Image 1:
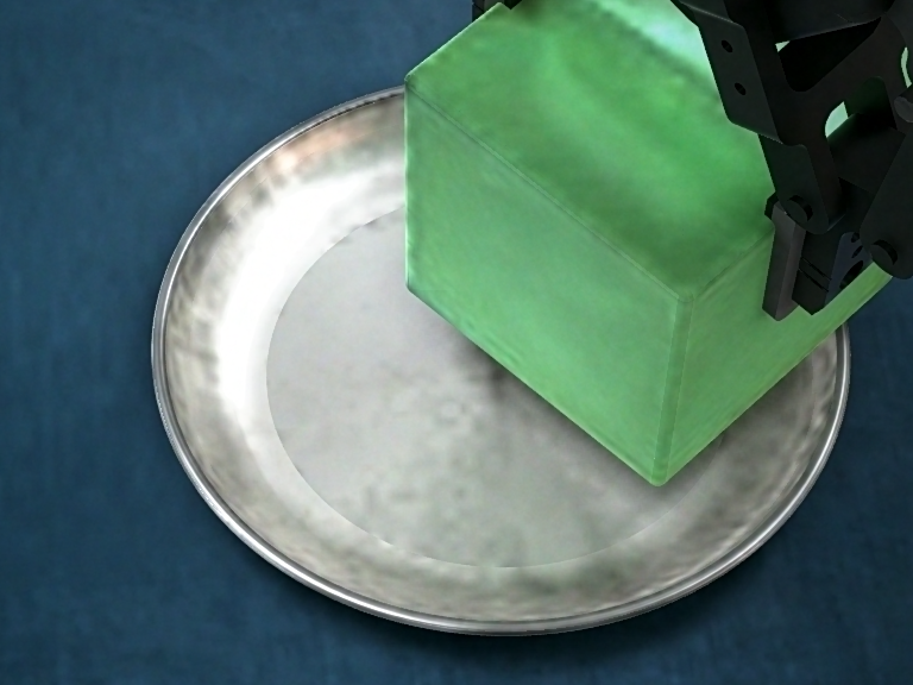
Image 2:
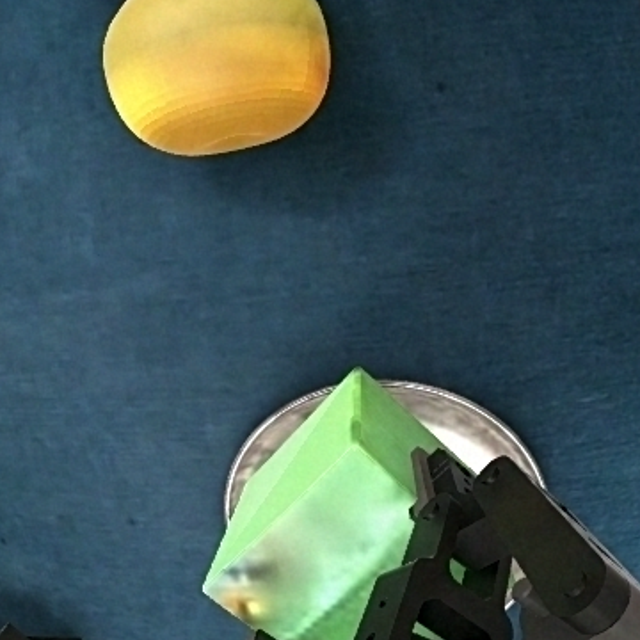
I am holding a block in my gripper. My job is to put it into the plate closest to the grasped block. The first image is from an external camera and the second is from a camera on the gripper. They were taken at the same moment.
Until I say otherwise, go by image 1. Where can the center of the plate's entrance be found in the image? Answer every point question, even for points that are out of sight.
x=501, y=334
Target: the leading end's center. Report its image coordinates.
x=648, y=283
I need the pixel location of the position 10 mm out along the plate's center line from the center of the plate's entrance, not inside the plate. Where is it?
x=502, y=303
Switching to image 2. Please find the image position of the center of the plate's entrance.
x=384, y=534
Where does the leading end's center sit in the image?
x=363, y=482
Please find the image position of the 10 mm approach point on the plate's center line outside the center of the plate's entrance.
x=381, y=548
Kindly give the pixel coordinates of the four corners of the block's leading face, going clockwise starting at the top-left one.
x=239, y=477, x=359, y=364, x=486, y=481, x=367, y=579
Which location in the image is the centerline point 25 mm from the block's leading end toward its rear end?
x=364, y=516
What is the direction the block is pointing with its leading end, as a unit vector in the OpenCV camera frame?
[0.01, -0.15, 0.99]
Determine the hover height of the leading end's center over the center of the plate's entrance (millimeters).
7.0
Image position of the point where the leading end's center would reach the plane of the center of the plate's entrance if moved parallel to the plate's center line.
x=365, y=473
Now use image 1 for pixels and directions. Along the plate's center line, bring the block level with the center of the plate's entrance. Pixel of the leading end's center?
x=646, y=305
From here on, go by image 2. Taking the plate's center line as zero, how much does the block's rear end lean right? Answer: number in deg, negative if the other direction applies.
7
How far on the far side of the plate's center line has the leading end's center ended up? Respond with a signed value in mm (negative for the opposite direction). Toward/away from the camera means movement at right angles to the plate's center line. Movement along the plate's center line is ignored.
-27.5
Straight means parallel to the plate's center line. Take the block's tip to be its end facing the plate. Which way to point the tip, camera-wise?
Toward the camera.
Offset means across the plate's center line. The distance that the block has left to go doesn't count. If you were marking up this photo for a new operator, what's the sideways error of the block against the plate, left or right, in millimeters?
Left, 12.1 mm
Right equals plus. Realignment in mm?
12.1 mm
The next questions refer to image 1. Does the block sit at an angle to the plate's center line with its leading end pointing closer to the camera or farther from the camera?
farther
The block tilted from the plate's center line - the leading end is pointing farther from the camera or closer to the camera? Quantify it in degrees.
8° farther
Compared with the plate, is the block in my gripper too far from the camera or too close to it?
It's too far from the camera.
